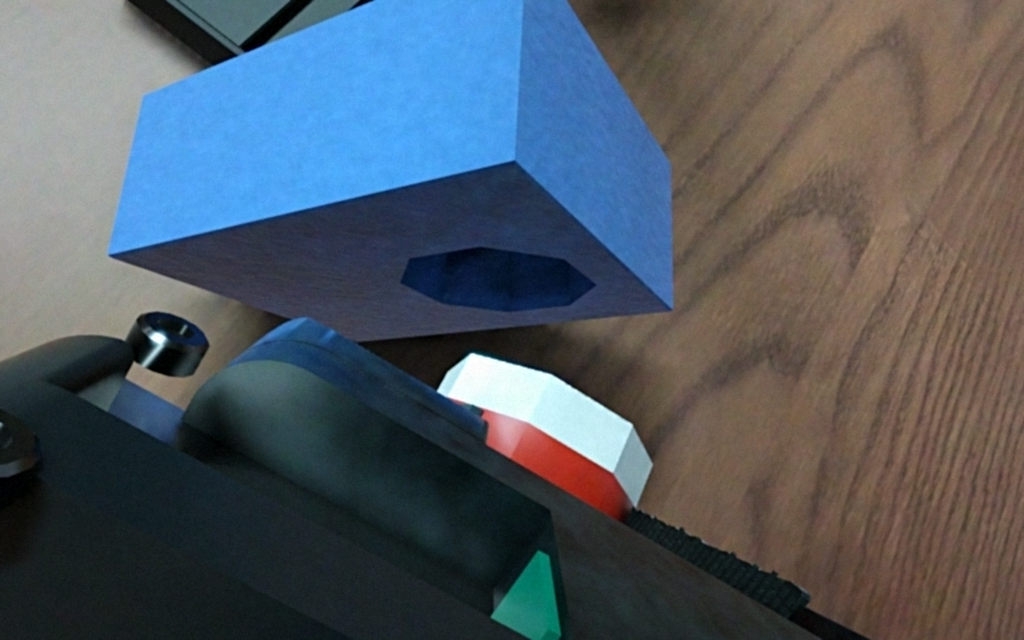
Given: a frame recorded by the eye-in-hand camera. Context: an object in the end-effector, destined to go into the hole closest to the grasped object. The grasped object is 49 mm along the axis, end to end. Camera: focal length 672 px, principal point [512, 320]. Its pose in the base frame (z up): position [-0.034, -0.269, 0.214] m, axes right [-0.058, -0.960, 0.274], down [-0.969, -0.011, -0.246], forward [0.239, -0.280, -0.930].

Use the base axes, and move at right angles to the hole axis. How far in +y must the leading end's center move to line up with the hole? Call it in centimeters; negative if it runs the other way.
0.78
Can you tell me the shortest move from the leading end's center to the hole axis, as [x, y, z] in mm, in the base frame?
[0.9, 7.8, -15.7]
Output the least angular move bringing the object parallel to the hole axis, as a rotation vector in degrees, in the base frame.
[0, -2, 25]
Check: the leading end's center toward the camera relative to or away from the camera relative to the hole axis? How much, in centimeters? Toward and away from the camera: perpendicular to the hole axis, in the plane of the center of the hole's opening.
toward, 1.29 cm
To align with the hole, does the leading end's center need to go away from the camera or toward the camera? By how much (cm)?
away, 1.29 cm
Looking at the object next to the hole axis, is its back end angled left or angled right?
left
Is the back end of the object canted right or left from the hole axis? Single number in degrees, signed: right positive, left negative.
-23
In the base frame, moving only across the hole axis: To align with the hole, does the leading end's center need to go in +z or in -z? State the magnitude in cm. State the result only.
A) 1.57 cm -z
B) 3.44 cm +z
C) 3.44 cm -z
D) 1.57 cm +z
A
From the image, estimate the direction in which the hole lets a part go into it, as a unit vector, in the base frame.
[0.99, -0.11, 0.00]
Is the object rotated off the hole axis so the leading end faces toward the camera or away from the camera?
away
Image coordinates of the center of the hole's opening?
[496, 284]
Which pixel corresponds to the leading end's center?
[547, 415]
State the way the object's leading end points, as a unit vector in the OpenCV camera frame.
[0.43, -0.81, 0.39]
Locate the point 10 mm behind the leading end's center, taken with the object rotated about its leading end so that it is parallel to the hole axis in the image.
[545, 468]
